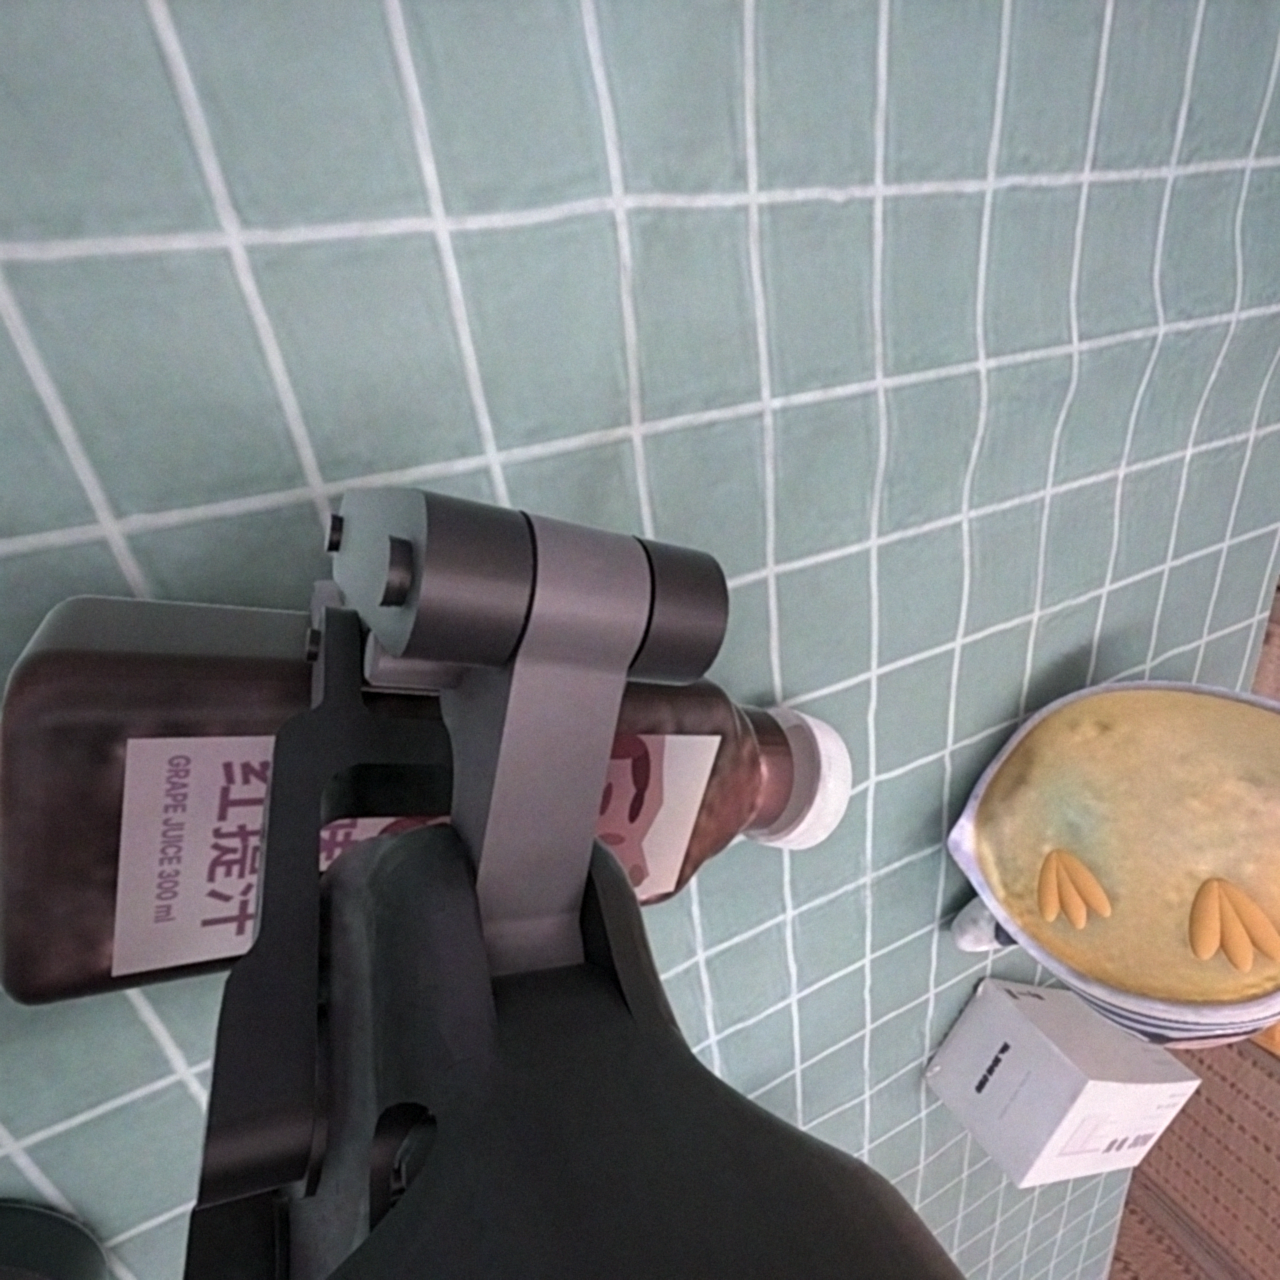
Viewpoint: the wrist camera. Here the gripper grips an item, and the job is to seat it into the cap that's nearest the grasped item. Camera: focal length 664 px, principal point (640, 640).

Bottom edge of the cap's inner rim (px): (752, 834)
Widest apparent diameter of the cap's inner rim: 124 px
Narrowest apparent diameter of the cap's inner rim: 87 px
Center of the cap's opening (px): (768, 773)
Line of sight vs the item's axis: 47°
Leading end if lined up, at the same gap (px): (748, 767)
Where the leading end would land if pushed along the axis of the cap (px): (769, 773)
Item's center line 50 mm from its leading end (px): (602, 772)
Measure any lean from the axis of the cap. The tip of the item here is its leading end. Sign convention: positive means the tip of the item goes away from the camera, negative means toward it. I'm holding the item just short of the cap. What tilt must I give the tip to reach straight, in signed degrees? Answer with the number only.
-3
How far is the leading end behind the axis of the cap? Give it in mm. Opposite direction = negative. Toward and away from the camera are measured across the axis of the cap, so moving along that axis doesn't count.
-0.3
